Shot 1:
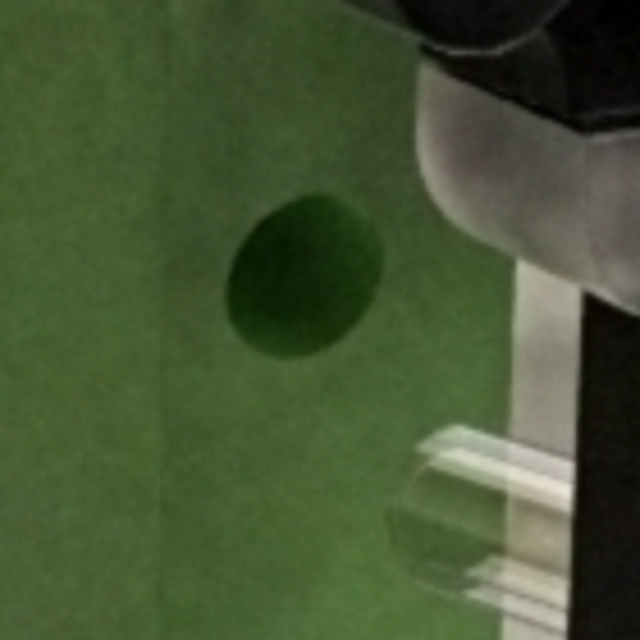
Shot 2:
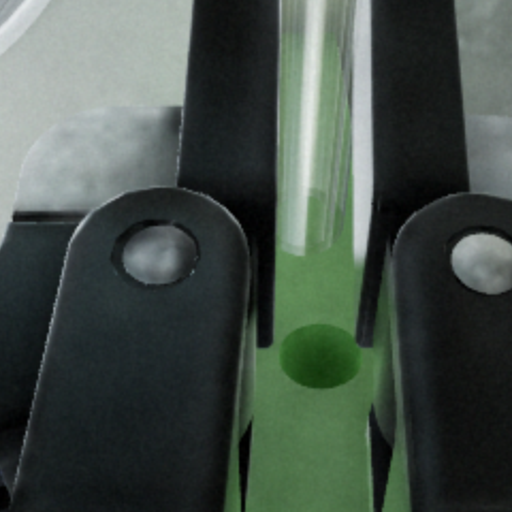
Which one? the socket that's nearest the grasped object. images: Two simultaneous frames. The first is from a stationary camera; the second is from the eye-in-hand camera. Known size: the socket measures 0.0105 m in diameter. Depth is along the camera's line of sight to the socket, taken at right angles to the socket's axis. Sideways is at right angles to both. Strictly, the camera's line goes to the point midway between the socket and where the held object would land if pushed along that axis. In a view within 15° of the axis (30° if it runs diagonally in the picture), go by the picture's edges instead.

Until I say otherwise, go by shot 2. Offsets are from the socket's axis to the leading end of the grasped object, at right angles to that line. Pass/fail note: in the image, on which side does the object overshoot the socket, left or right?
Left
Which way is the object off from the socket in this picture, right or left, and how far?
Left, 2.9 mm
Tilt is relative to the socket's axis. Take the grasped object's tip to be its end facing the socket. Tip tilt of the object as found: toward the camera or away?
As found, the tip is tilted 15° away from the camera.
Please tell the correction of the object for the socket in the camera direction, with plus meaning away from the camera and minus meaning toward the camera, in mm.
-8.1 mm
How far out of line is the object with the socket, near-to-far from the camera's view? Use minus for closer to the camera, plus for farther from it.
+8.1 mm
